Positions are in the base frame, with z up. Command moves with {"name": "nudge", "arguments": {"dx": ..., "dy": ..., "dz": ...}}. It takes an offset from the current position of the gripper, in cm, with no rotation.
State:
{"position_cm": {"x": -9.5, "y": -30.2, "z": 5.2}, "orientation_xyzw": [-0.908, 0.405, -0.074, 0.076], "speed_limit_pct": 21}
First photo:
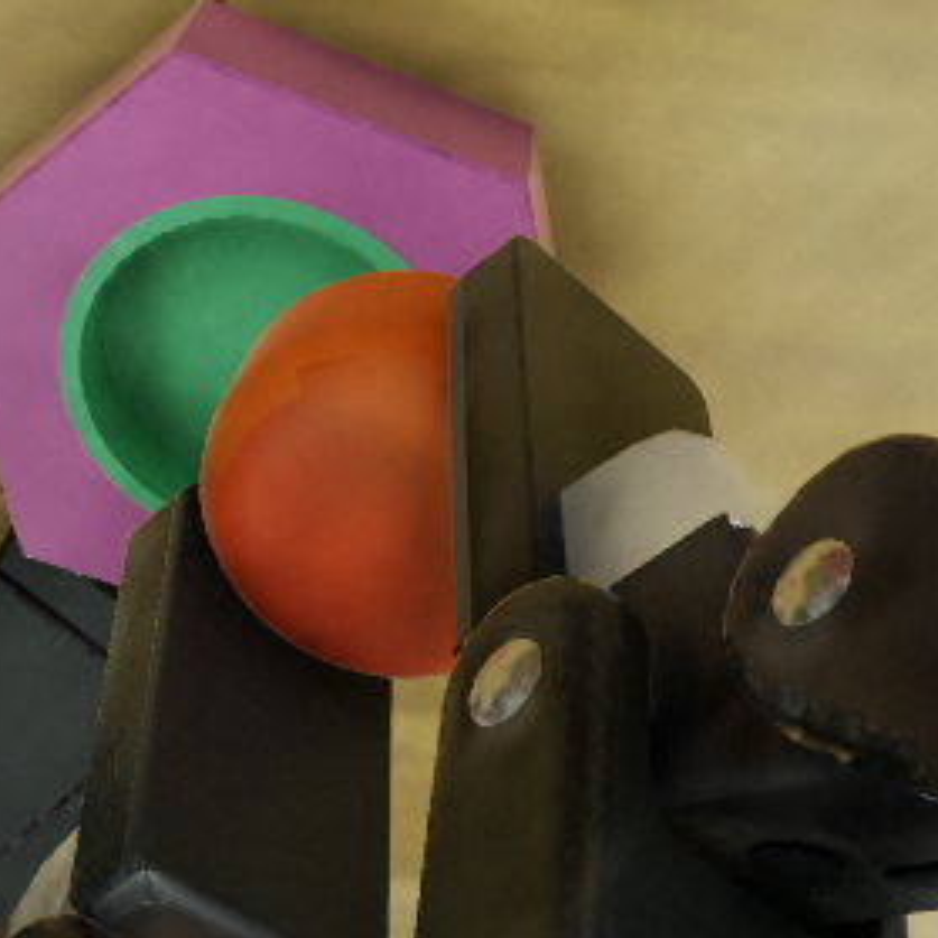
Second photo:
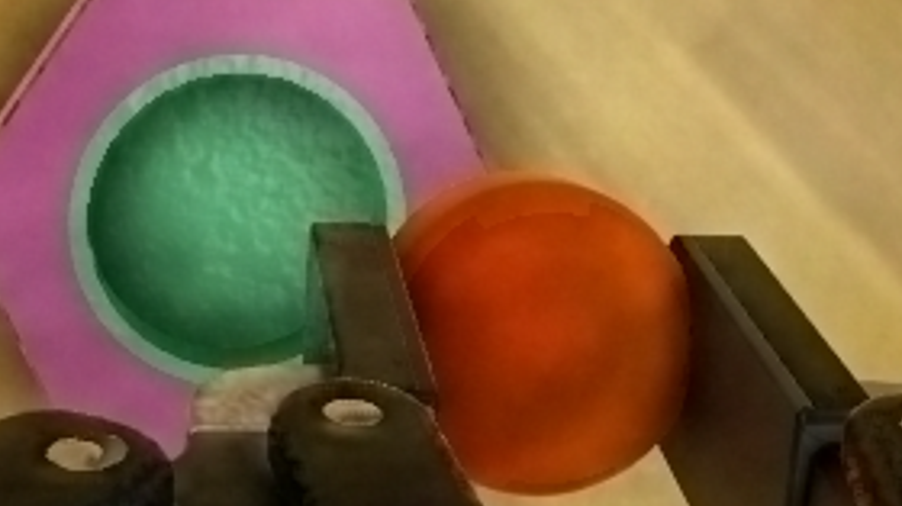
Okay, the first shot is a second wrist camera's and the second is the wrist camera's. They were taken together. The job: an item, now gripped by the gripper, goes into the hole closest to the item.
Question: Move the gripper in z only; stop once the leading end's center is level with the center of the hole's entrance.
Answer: {"name": "nudge", "arguments": {"dx": 0.0, "dy": 0.0, "dz": -3.5}}
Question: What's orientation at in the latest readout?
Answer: [-0.908, 0.405, -0.074, 0.076]
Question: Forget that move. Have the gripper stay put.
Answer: {"name": "nudge", "arguments": {"dx": 0.0, "dy": 0.0, "dz": 0.0}}
